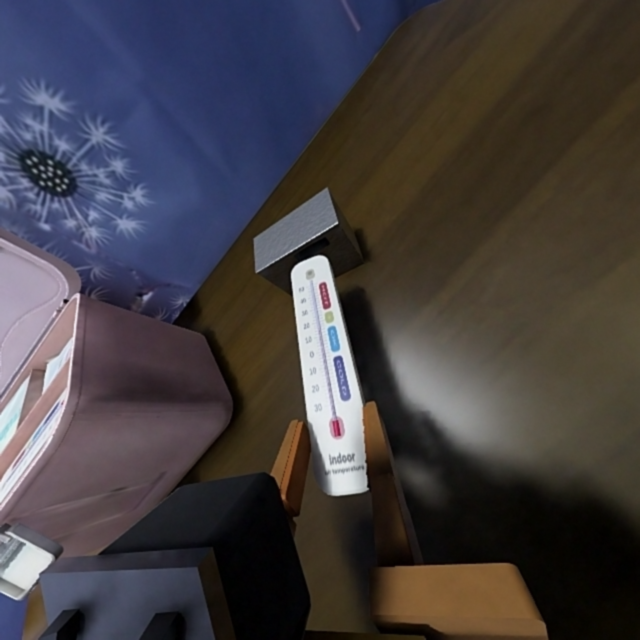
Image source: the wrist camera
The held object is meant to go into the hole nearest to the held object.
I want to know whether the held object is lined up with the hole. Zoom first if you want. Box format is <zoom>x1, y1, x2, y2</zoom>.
<zoom>200, 180, 410, 390</zoom>
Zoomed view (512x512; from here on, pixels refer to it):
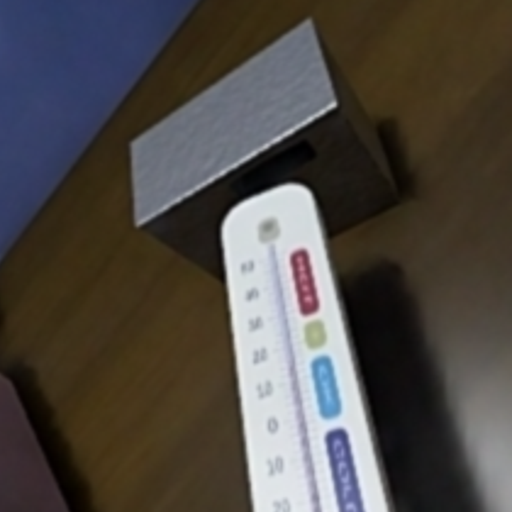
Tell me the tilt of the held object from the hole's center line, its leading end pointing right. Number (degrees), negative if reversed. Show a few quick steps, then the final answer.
Leading end at (267, 201)
50 mm back along its center line: (291, 332)
If it were straight, that would be at (295, 338)
The difference has a component of 2.8 px left
At about 3.64 px/mm, that's 2.8 / 3.64 = 0.8 mm
Its back end leans asin(0.8 / 50) = 1° that way, so its leading end points right
Final answer: 1
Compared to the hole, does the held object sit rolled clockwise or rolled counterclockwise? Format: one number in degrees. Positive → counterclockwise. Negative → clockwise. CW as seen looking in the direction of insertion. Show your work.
Across its leading end, its midline runs from (237, 213) to (297, 188)
Matched to the hole, that would run from (240, 216) to (295, 184)
So it's rolled about 10° clockwise
Final answer: -10
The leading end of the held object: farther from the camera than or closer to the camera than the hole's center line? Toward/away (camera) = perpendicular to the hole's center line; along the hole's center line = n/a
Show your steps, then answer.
Leading end at (267, 201), hole at (272, 169)
Gap along the axis ≈ 19.4 mm
Pushed straight in, it lands at (258, 157)
Its miss has a component of 15.3 px closer to the camera
Scale that way ≈ 2.19 px/mm
Offset = 15.3 / 2.19 = 7.0 mm
Final answer: Closer
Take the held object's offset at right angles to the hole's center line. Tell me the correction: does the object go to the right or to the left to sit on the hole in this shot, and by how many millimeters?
To the right, 3.7 millimeters
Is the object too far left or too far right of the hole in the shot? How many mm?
Left, 3.7 mm
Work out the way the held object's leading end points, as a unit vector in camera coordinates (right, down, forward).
[-0.15, -0.85, 0.51]
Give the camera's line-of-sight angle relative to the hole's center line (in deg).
46 deg
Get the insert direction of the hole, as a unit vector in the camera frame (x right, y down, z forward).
[-0.18, -0.88, 0.45]
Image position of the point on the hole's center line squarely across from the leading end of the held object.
(281, 212)
